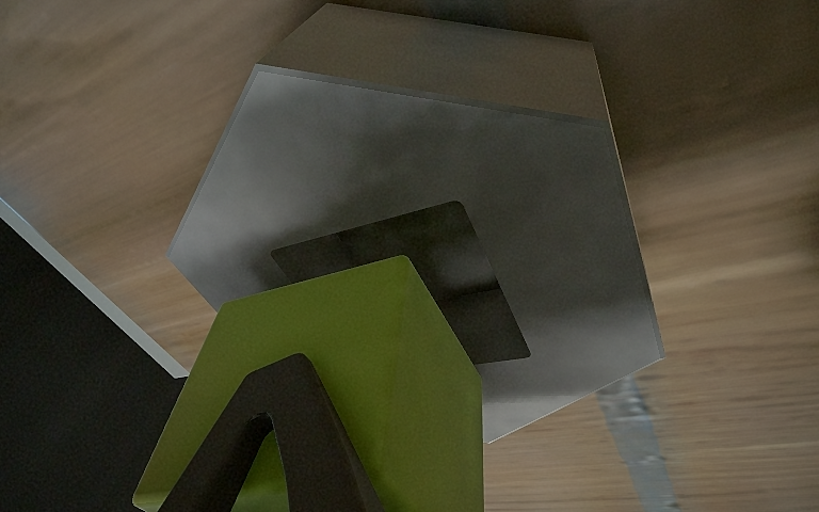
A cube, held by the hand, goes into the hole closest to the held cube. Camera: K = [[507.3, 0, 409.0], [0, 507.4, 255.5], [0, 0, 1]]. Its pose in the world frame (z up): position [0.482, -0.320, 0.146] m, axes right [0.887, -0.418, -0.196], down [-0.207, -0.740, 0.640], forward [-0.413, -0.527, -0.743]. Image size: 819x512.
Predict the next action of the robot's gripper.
Tilt the cube's back end 7° to the left, pivoting on its leading end. Move the cube 9 mm to the right and 12 mm nearer to the camera. Then slide it straight in.
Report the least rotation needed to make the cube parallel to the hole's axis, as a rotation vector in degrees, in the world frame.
[-6, -4, 0]
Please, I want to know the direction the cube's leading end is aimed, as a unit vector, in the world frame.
[-0.08, 0.10, -0.99]
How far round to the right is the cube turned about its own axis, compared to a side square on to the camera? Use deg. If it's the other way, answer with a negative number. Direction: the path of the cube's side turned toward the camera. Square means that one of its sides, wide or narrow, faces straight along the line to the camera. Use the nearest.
-35
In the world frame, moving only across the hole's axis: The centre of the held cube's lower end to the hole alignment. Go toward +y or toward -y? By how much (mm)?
+y, 4 mm
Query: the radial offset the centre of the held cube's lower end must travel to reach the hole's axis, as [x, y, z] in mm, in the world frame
[14.8, 3.8, 0.0]
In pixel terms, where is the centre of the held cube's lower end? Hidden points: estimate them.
(358, 341)
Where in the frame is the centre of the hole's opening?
(403, 305)
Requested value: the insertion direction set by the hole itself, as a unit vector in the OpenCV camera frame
[0.20, -0.64, 0.74]
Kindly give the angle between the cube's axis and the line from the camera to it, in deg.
55°
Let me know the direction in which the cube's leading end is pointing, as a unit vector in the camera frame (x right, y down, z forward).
[0.09, -0.69, 0.72]
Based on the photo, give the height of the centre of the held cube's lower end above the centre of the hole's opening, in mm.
7 mm
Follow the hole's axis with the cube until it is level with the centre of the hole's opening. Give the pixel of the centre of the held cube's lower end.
(365, 322)
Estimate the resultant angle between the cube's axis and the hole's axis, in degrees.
7°
